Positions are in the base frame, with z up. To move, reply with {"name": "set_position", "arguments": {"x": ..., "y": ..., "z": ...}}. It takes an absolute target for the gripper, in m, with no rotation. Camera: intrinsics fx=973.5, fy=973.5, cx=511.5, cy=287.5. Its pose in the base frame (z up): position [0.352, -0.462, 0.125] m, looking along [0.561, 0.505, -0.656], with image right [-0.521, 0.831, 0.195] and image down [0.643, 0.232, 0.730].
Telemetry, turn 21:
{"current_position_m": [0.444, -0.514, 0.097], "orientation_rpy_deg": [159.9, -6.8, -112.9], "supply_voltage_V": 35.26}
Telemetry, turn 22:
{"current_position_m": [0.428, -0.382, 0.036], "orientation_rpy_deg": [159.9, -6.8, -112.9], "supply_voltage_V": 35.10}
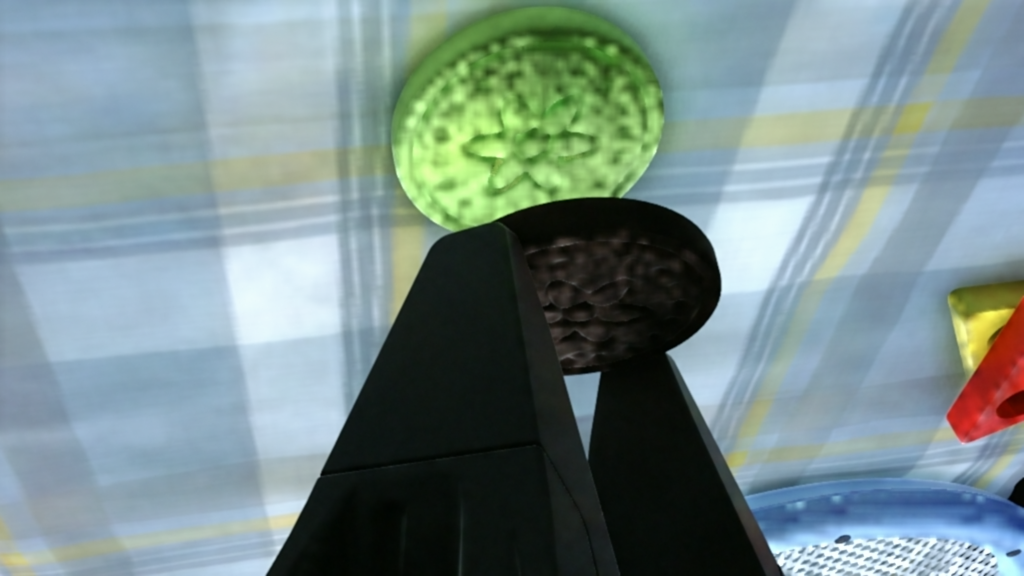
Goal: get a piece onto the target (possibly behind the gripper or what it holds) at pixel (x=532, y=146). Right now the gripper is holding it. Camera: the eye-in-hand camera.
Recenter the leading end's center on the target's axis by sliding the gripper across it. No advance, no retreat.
{"name": "set_position", "arguments": {"x": 0.425, "y": -0.385, "z": 0.036}}
